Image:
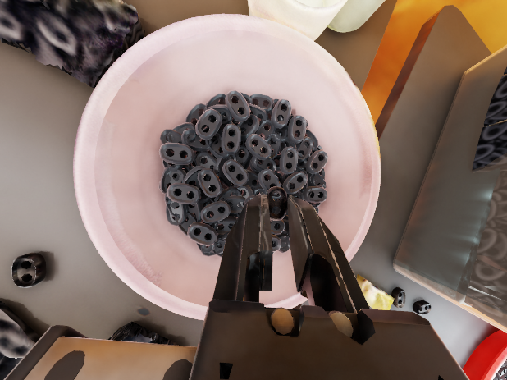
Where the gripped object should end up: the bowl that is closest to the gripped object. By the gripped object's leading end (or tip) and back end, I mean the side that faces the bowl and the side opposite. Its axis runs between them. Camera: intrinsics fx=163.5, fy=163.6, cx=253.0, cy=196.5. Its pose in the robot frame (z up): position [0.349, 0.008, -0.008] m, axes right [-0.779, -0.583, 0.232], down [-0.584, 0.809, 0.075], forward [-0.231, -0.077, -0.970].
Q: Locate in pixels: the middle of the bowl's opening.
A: x=261, y=176
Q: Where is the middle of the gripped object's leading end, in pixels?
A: x=275, y=202
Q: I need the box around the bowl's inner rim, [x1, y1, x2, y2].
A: [101, 31, 370, 303]
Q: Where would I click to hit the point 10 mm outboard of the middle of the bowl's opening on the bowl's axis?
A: x=265, y=175
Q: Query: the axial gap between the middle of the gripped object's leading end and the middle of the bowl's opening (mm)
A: 4.4
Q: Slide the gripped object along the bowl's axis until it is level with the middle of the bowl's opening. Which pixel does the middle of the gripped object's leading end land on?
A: x=273, y=202
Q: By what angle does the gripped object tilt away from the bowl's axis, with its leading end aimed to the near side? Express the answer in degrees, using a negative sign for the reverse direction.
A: -16
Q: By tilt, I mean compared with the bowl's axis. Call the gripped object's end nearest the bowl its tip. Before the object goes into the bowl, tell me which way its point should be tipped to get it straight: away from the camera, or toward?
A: Toward
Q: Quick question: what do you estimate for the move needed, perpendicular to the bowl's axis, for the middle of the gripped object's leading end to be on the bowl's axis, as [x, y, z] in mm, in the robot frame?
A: [17.5, -8.9, 0.0]
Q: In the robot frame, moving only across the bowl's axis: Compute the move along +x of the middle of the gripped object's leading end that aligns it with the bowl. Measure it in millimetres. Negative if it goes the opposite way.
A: 17.5
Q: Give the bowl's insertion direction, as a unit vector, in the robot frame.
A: [0.00, 0.00, -1.00]
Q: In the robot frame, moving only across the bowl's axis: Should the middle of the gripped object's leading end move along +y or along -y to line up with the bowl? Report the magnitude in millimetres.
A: 8.9 mm -y
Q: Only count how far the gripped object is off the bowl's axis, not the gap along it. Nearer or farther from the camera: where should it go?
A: nearer
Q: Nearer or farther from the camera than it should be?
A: farther
